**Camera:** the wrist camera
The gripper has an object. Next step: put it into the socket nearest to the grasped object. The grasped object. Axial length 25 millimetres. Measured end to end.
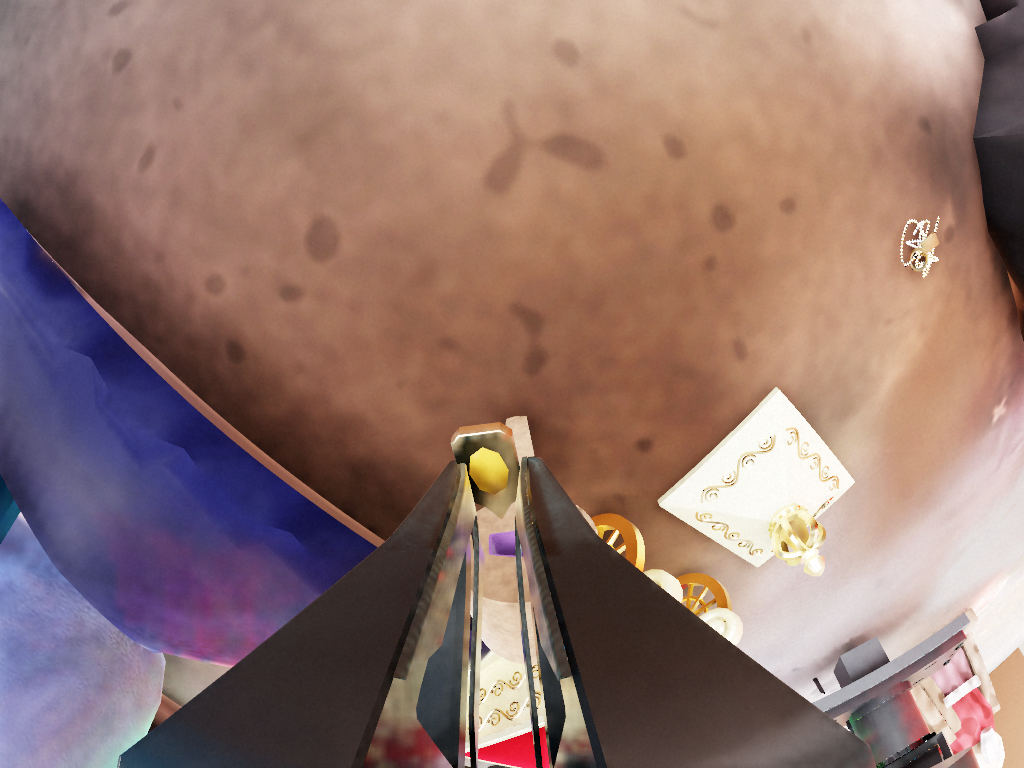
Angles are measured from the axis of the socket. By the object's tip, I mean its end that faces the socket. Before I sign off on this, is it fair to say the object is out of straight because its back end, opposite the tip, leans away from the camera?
No
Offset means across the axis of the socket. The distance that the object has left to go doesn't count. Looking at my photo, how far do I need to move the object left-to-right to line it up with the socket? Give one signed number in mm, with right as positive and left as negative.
+3 mm
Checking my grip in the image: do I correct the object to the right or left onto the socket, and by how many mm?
Right, 3 mm
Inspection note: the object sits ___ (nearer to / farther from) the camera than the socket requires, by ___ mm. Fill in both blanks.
Nearer to, 12 mm
